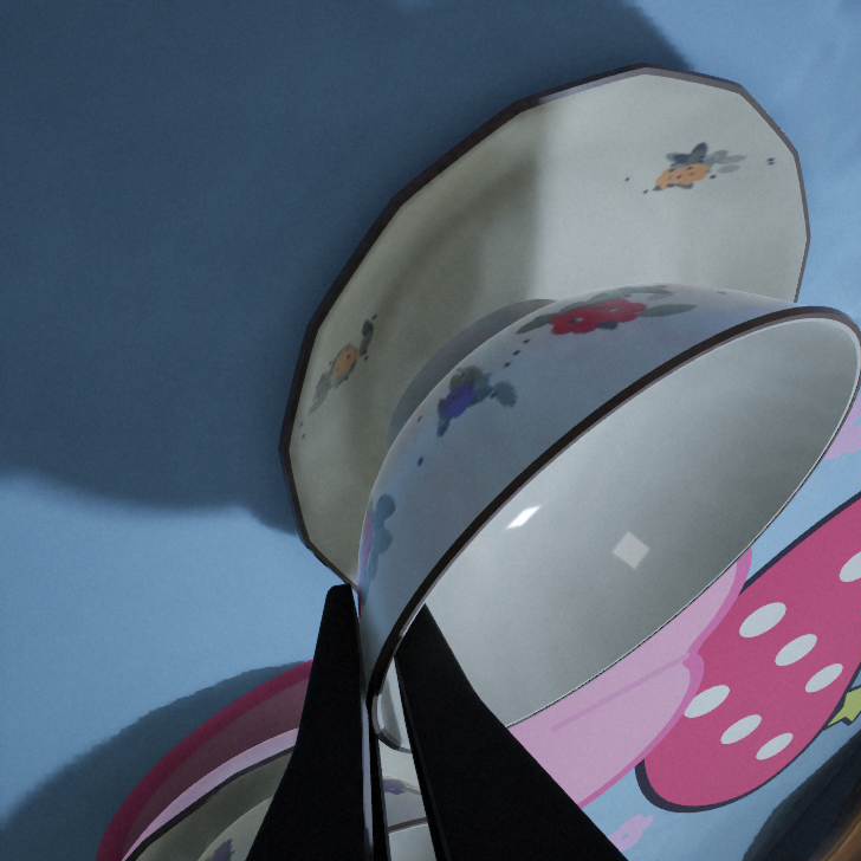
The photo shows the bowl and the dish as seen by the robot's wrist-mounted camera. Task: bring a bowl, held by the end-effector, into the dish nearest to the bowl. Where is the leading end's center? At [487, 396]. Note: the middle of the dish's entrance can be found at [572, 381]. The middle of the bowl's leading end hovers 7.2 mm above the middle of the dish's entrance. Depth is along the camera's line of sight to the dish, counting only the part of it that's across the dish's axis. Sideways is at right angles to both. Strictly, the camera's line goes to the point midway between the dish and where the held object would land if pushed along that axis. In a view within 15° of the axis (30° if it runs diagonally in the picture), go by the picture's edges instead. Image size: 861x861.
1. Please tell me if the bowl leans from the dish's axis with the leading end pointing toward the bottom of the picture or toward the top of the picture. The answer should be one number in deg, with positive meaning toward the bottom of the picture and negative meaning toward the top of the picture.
-2
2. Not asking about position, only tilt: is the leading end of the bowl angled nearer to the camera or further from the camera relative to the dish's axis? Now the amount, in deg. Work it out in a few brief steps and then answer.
If it were straight, the bowl would be seen about 49° from end-on
It's seen about 60° from end-on
Its back end leans 60 - 49 = 11° further from the camera, so its leading end points nearer to the camera
=> 11 degrees nearer
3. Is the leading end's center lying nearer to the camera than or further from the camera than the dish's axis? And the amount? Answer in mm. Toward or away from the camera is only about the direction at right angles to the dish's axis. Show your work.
Leading end at [487, 396], dish at [572, 381]
Gap along the axis ≈ 7.2 mm
Pushed straight in, it lands at [466, 373]
Its miss has a component of 81.7 px nearer to the camera
Scale that way ≈ 3.64 px/mm
Offset = 81.7 / 3.64 = 22.4 mm
=> 22.4 mm nearer
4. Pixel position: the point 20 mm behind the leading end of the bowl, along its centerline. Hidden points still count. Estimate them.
[561, 478]
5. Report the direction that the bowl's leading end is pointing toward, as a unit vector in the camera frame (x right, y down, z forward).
[-0.56, -0.67, 0.48]
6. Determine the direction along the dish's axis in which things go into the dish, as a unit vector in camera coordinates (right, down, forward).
[-0.49, -0.58, 0.65]
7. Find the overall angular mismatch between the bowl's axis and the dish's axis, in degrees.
11
